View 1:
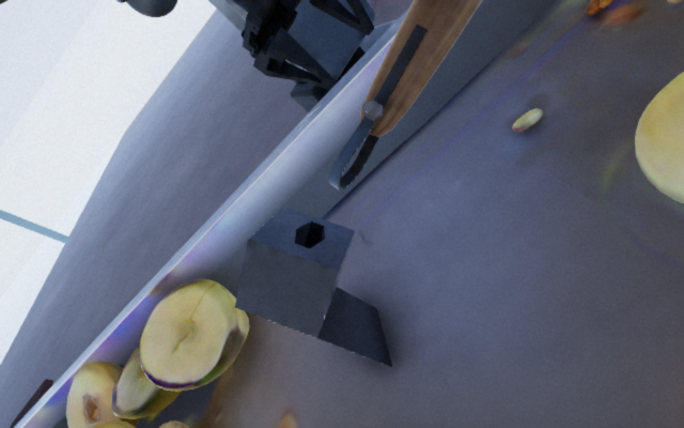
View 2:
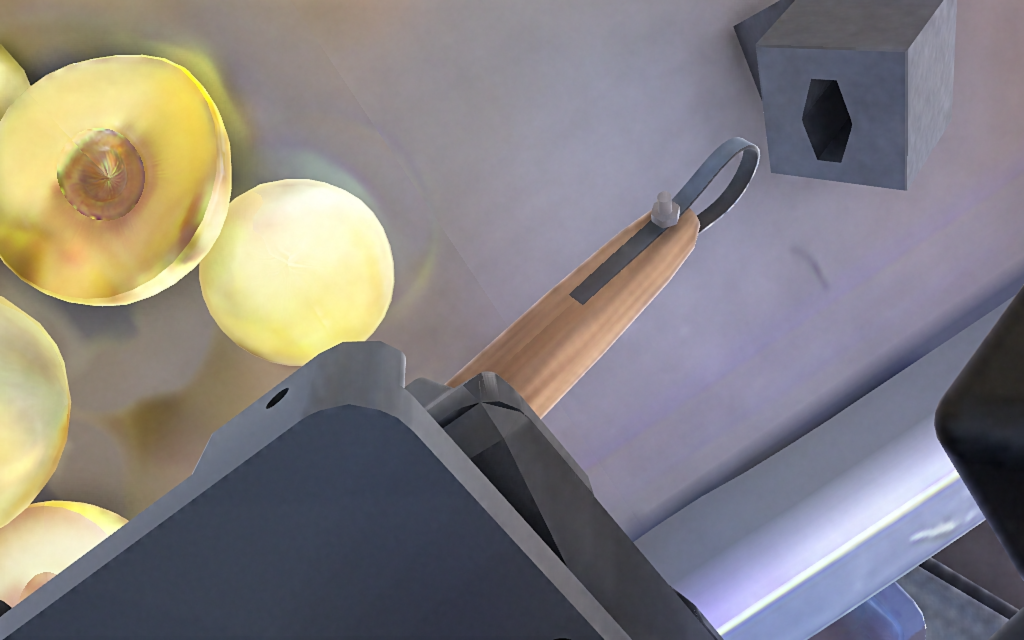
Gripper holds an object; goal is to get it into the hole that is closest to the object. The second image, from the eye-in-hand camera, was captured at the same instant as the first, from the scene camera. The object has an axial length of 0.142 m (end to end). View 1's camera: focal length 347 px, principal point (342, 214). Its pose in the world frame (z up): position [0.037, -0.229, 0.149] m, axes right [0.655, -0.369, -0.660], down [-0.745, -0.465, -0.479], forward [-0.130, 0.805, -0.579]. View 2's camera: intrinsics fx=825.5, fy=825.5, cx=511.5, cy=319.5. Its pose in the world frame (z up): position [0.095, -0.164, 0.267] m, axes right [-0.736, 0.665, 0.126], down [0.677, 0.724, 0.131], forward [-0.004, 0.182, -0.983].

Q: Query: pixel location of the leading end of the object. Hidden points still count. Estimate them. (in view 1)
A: (336, 187)
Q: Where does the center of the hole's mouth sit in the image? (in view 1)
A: (310, 233)
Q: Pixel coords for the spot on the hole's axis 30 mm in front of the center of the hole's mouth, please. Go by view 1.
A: (328, 167)
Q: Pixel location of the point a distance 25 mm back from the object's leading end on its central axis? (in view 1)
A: (372, 127)
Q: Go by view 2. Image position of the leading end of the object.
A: (753, 151)
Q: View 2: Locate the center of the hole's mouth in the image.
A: (826, 121)
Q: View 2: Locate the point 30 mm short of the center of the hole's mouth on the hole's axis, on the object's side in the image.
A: (772, 193)
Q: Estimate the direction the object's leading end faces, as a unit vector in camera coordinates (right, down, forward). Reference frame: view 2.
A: [0.71, -0.67, 0.23]
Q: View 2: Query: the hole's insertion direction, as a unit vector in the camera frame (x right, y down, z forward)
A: [0.59, -0.66, 0.47]
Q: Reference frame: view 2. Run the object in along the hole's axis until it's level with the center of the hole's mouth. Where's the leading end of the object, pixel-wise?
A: (800, 92)
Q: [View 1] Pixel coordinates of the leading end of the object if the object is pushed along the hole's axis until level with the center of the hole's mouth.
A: (319, 246)
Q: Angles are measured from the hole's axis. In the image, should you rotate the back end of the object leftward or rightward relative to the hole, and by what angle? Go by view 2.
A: Rightward, 6.9°
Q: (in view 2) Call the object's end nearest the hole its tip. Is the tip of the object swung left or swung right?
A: It's swung right.
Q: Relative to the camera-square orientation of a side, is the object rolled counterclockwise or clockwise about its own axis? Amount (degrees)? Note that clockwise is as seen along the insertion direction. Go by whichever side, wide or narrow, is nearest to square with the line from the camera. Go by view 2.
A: 27.1 degrees counterclockwise
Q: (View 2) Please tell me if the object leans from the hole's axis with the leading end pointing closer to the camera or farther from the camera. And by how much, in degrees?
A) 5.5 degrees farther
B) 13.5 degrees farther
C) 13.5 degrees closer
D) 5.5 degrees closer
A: C
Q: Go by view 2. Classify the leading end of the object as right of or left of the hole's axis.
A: Left
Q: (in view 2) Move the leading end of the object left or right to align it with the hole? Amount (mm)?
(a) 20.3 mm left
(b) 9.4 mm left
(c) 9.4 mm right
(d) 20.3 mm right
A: c
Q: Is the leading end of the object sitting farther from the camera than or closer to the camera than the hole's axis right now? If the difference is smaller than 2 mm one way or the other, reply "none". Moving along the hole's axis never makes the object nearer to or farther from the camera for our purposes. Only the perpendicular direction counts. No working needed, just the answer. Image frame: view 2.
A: Closer
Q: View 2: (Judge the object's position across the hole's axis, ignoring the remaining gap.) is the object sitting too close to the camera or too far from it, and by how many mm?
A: too close to the camera, 2.6 mm
